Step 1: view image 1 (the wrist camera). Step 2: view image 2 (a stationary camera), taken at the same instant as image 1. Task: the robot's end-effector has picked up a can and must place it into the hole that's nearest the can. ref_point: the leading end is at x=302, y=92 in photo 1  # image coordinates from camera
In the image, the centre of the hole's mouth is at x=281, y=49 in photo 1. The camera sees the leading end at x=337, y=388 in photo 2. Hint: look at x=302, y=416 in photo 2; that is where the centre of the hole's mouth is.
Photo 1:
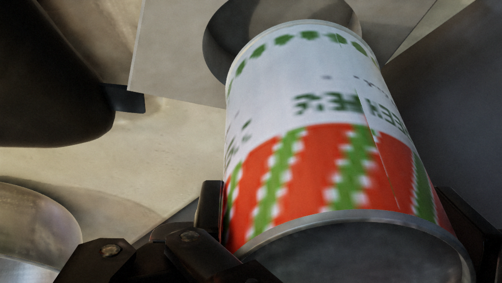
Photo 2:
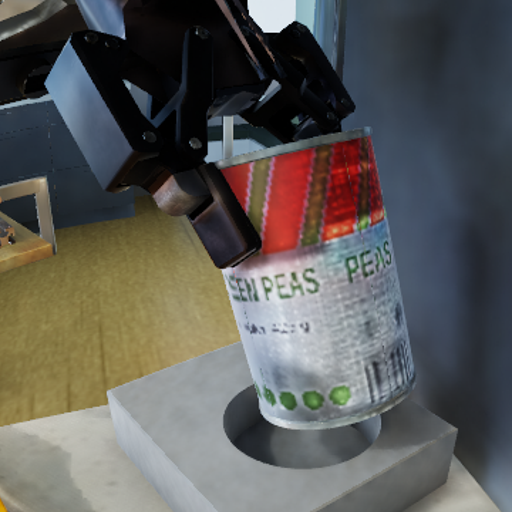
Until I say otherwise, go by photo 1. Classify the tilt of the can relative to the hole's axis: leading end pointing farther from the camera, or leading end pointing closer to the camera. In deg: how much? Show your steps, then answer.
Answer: If it were straight, the can would be seen about 50° from end-on
It's seen about 33° from end-on
Its rear end leans 50 - 33 = 17° closer to the camera, so its leading end points farther from the camera
Answer: farther, 17°
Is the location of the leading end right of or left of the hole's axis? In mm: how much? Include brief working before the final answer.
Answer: Leading end at x=302, y=92, hole at x=281, y=49
Gap along the axis ≈ 15.5 mm
Pushed straight in, it lands at x=299, y=68
Its miss has a component of 16.4 px right
Scale that way ≈ 2.04 px/mm
Offset = 16.4 / 2.04 = 8.0 mm
Answer: right, 8.0 mm
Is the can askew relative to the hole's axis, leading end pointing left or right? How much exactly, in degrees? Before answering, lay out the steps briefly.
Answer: Leading end at x=302, y=92
50 mm back along its center line: x=315, y=160
If it were straight, that would be at x=312, y=182
The difference has a component of 4.3 px right
At about 2.46 px/mm, that's 4.3 / 2.46 = 1.7 mm
Its rear end leans asin(1.7 / 50) = 2° that way, so its leading end points left
Answer: left, 2°
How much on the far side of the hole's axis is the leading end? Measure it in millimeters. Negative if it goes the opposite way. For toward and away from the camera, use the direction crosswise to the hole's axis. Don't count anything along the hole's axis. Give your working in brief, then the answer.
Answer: Photo 1: leading end at x=302, y=92, hole at x=281, y=49
Photo 2: leading end at x=337, y=388, hole at x=302, y=416
Let g be the gap along the axis, d the offset away from photo 1's camera, and s the offset to the right in photo 1
s ≈ 8.0 mm
In photo 1 it looks 21.0 mm out along the axis: 0.7 g + 0.71 d - 0.02 s = 21.0
In photo 2 it looks 13.3 mm out along the axis: 0.81 g - 0.24 d + 0.54 s = 13.3
Solving: g = 15.4 mm, d = 14.6 mm
Answer: 14.6
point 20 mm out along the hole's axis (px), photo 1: x=284, y=80
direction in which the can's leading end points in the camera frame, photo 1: [-0.01, -0.63, 0.78]
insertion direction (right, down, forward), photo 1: [-0.02, -0.82, 0.57]
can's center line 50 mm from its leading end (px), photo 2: x=314, y=287
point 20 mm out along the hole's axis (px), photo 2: x=302, y=381
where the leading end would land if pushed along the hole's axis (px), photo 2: x=336, y=415
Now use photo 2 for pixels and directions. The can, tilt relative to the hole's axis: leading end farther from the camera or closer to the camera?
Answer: closer
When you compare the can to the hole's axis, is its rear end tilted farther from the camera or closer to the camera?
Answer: farther
